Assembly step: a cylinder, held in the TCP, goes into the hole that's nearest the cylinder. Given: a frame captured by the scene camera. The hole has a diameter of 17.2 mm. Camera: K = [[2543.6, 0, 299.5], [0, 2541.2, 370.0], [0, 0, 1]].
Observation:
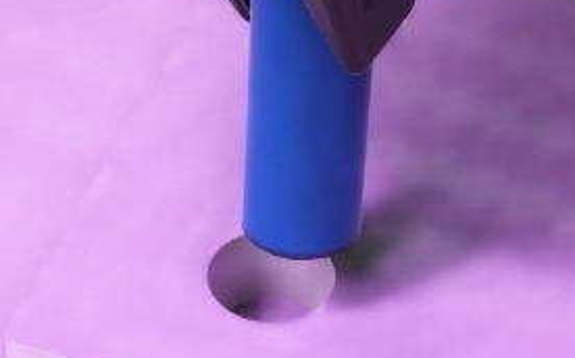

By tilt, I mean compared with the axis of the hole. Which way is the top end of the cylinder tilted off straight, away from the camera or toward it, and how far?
Away from the camera, 11 degrees
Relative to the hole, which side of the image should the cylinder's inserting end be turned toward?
Right
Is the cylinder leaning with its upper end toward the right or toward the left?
Its upper end is leaning toward the right.
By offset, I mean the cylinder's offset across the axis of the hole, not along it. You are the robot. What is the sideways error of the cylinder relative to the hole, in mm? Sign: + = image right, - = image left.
+4.0 mm
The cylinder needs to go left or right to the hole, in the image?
Left
